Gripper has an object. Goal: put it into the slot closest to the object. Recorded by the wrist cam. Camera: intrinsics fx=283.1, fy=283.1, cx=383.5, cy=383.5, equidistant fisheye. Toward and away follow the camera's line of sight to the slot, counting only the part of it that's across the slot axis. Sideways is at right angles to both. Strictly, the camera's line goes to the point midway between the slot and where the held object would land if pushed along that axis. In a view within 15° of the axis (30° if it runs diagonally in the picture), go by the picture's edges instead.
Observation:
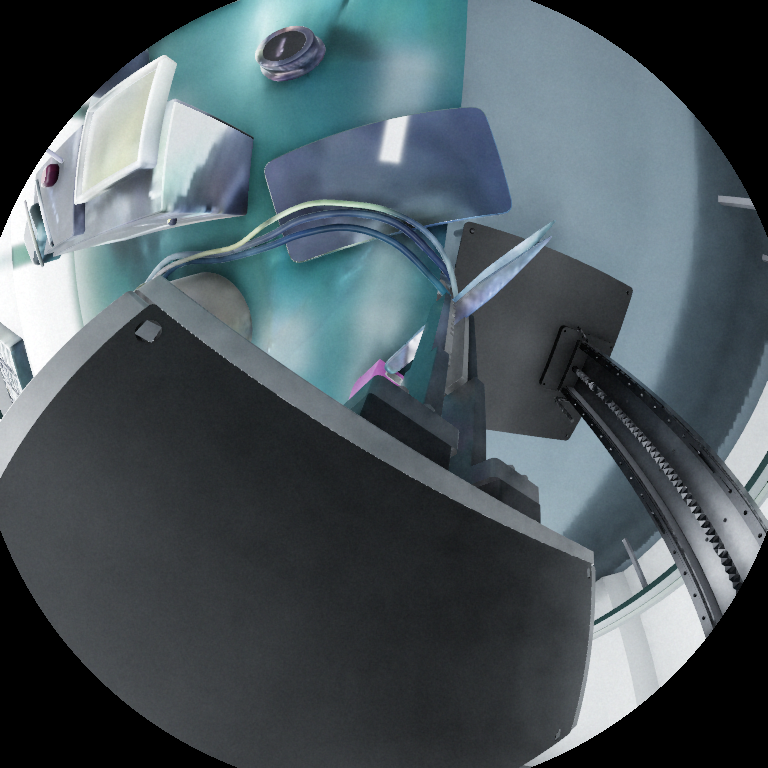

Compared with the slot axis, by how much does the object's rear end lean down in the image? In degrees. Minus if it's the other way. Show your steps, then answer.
Leading end at (387, 370)
50 mm back along its center line: (437, 326)
If it were straight, that would be at (436, 328)
The difference has a component of 0.4 px up in the image
At about 1.82 px/mm, that's 0.4 / 1.82 = 0.2 mm
Its rear end leans asin(0.2 / 50) = 0° that way
So: 0

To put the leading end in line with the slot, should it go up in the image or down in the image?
down

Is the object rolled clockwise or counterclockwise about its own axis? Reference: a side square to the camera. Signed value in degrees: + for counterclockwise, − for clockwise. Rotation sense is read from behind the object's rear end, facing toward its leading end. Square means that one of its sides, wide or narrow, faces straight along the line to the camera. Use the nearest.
18

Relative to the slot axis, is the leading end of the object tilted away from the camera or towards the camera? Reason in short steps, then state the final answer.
Leading end at (387, 370)
50 mm back along its center line: (437, 326)
If it were straight, that would be at (436, 328)
The difference has a component of 1.7 px away from the camera
At about 0.93 px/mm, that's 1.7 / 0.93 = 1.8 mm
Its rear end leans asin(1.8 / 50) = 2° that way, so its leading end points towards the camera
So: towards

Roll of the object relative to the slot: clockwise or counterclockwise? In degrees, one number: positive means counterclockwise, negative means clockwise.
0
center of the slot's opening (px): (394, 377)
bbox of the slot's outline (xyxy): [386, 369, 401, 384]
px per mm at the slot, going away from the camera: 1.0
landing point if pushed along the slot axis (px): (386, 371)
